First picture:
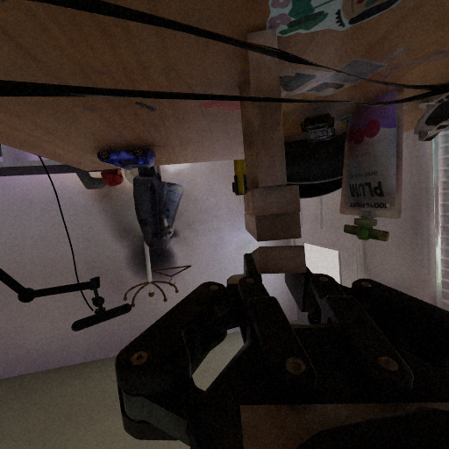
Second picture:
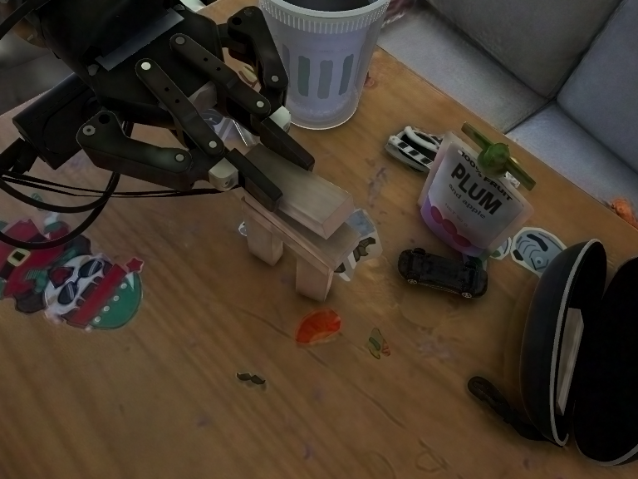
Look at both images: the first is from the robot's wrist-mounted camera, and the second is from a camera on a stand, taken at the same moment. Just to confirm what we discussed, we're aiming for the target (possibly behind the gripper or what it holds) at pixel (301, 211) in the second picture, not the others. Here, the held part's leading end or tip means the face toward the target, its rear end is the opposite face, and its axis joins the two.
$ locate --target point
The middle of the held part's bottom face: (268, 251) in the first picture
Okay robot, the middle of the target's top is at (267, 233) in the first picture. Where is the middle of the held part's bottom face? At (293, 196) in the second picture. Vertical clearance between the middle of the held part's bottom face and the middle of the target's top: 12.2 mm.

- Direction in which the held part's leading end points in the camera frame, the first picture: [-0.03, -0.98, 0.20]
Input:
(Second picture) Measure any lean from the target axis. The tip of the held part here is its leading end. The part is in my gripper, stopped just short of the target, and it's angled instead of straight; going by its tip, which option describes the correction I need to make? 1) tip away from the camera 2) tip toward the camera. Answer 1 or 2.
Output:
1
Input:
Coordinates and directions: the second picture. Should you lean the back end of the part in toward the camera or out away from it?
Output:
toward
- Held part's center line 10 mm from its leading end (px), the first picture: (269, 266)
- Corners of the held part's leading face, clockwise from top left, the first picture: (245, 256), (258, 246), (304, 244), (274, 255)
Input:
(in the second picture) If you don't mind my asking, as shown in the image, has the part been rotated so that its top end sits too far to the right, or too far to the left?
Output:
Its top end sits 14° too far to the left.
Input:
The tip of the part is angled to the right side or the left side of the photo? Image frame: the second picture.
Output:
It is angled to the right side.
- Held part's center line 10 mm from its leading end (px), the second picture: (289, 185)
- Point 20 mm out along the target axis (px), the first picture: (269, 260)
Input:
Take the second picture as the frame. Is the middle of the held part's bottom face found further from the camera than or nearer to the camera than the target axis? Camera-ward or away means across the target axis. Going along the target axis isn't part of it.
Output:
Further
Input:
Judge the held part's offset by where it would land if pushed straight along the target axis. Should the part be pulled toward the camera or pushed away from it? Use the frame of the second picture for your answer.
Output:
pulled
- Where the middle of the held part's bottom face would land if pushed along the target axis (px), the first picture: (267, 234)
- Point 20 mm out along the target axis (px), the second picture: (302, 193)
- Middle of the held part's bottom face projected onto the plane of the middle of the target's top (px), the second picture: (293, 206)
